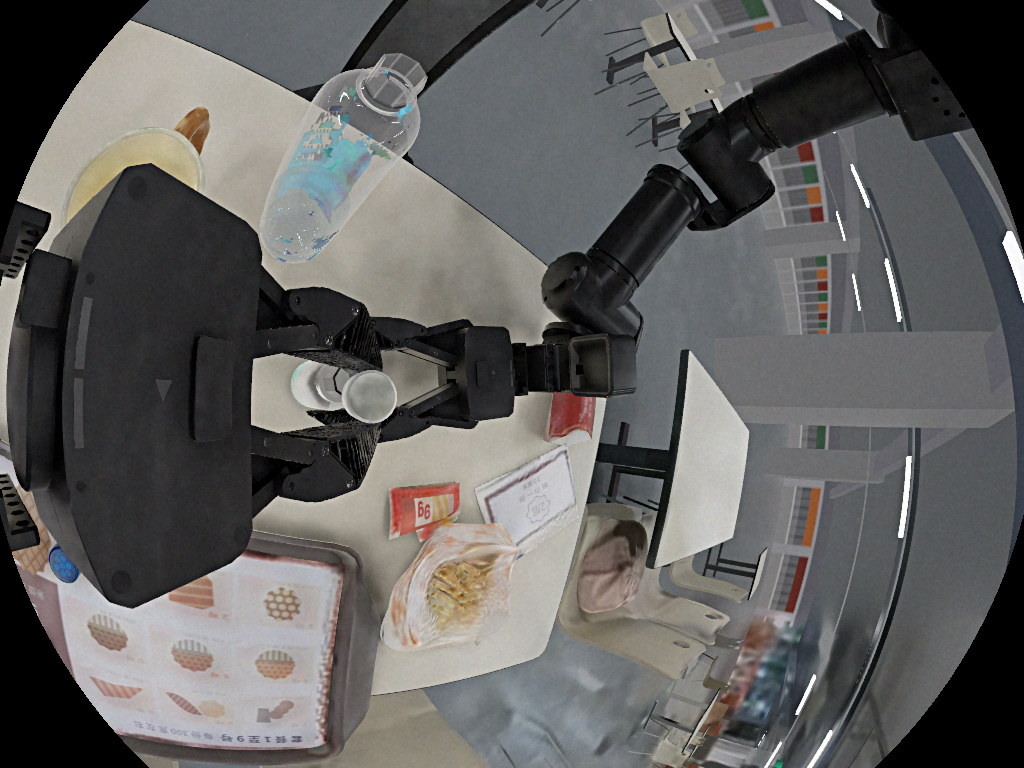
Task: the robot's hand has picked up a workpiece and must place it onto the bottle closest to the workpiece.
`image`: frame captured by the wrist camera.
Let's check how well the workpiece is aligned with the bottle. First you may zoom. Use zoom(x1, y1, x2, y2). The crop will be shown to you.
zoom(310, 340, 440, 470)
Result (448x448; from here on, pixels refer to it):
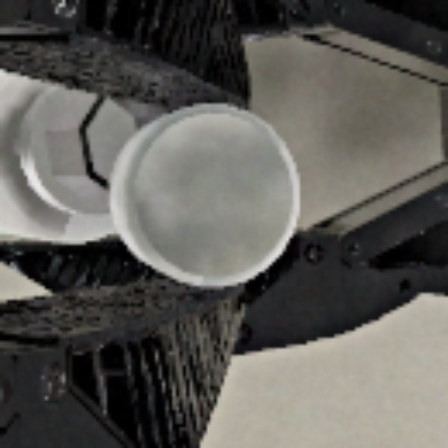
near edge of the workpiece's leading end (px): (108, 197)
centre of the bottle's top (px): (136, 140)
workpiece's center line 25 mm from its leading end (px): (213, 195)
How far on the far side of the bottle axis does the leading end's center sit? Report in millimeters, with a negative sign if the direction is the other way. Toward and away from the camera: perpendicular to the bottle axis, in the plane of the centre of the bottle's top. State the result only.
4
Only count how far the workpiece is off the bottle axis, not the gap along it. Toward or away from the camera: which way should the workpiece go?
Toward the camera
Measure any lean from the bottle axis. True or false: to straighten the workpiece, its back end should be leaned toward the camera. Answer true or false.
false
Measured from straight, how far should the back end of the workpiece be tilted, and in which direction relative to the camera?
12.7°, away from the camera
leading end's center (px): (188, 194)
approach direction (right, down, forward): [-0.70, 0.02, 0.71]
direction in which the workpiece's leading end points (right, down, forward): [-0.53, 0.03, 0.85]
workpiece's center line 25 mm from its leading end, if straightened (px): (248, 196)
